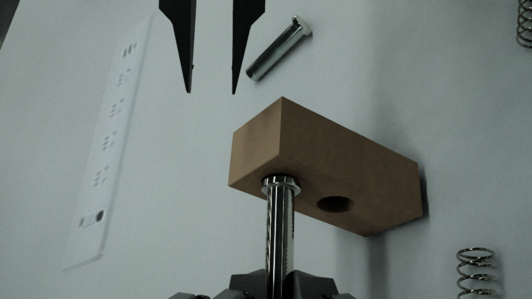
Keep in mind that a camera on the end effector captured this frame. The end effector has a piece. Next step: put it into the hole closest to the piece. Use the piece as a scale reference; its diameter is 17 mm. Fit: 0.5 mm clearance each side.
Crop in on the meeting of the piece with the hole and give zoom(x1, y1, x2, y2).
zoom(180, 79, 400, 299)
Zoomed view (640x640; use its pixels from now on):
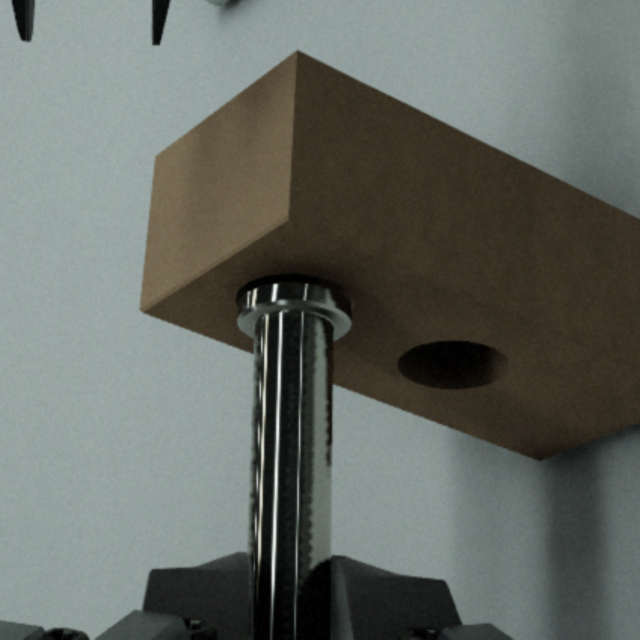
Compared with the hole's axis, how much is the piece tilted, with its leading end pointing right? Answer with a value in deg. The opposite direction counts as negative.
-1
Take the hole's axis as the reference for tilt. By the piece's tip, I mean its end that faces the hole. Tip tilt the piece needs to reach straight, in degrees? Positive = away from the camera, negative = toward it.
+4°
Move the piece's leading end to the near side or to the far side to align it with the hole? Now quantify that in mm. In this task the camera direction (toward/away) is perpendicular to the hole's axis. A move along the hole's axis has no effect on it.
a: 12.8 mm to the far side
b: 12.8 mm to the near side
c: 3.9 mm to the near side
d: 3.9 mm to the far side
d
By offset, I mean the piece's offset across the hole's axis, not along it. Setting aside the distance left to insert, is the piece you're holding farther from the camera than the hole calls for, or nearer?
Nearer
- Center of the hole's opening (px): (294, 302)
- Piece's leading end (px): (294, 304)
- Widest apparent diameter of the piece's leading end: 114 px
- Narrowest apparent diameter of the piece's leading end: 47 px
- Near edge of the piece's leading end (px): (295, 280)
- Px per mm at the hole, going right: 6.6
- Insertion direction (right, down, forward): [0.06, -0.85, 0.52]
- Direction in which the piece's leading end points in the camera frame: [0.03, -0.88, 0.46]
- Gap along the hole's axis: 2.4 mm
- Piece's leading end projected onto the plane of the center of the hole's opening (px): (295, 290)
